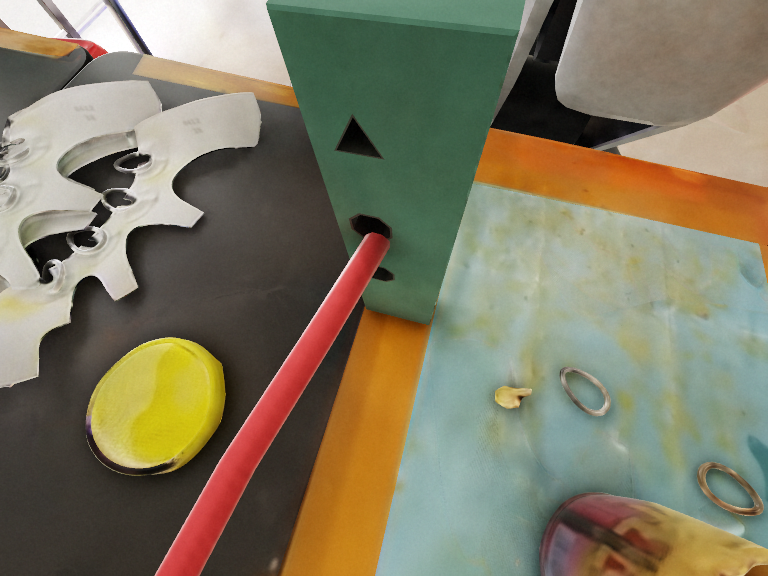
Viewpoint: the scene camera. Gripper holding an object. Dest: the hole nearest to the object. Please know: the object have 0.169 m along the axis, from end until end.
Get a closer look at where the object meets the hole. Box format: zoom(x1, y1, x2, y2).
zoom(320, 170, 450, 300)
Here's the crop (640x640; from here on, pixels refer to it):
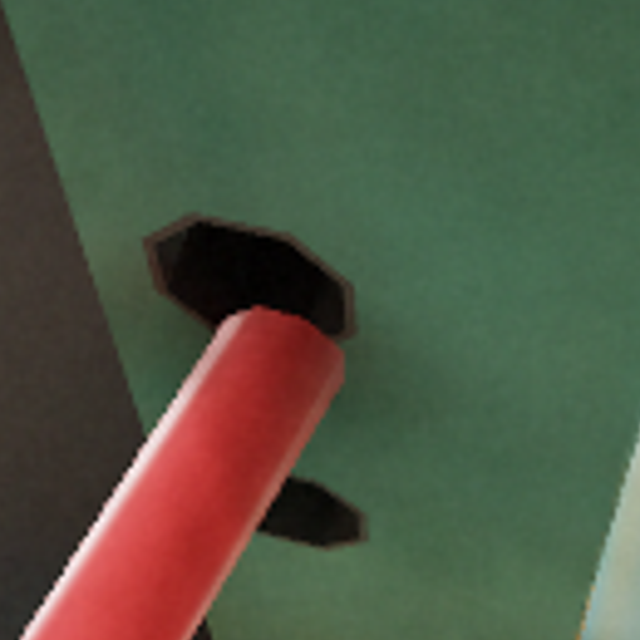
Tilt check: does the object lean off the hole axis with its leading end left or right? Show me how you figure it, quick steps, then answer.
Leading end at (288, 344)
20 mm back along its center line: (159, 587)
If it were straight, that would be at (201, 603)
The difference has a component of 45.4 px left
At about 15.43 px/mm, that's 45.4 / 15.43 = 2.9 mm
Its tail end leans asin(2.9 / 20) = 8° that way, so its leading end points right
So: right
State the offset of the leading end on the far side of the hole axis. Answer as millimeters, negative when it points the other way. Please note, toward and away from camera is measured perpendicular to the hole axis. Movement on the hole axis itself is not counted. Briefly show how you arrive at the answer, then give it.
Leading end at (288, 344), hole at (251, 288)
Gap along the axis ≈ 1.1 mm
Pushed straight in, it lands at (292, 331)
Its miss has a component of 26.9 px away from the camera
Scale that way ≈ 7.31 px/mm
Offset = 26.9 / 7.31 = 3.7 mm
So: 3.7
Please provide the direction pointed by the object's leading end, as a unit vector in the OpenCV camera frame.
[0.41, -0.84, 0.35]
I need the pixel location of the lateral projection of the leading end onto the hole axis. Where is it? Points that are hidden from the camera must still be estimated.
(246, 302)
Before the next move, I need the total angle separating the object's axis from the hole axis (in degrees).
9
